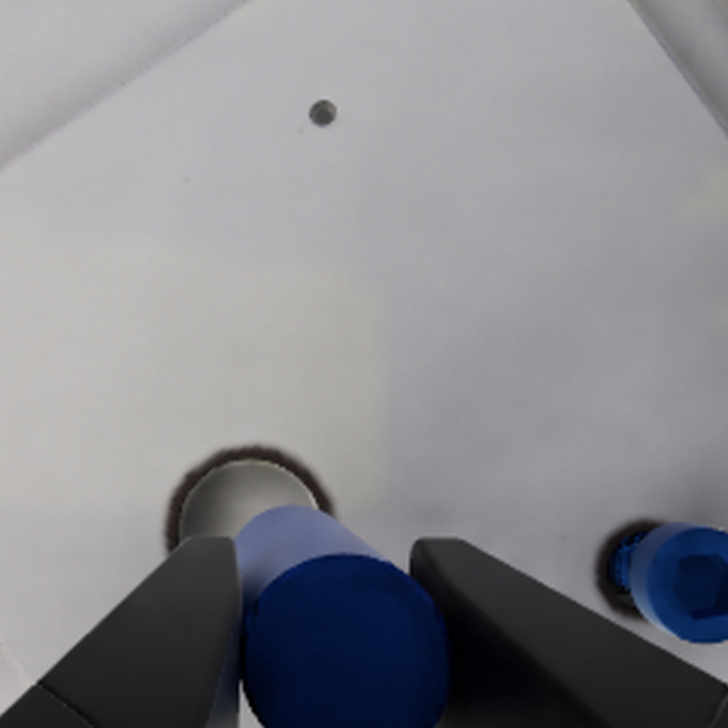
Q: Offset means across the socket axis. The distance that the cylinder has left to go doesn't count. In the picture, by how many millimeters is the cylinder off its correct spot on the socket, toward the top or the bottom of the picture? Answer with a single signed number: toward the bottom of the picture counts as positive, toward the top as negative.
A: +3.3 mm
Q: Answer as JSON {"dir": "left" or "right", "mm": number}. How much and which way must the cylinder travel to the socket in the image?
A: {"dir": "left", "mm": 4.5}
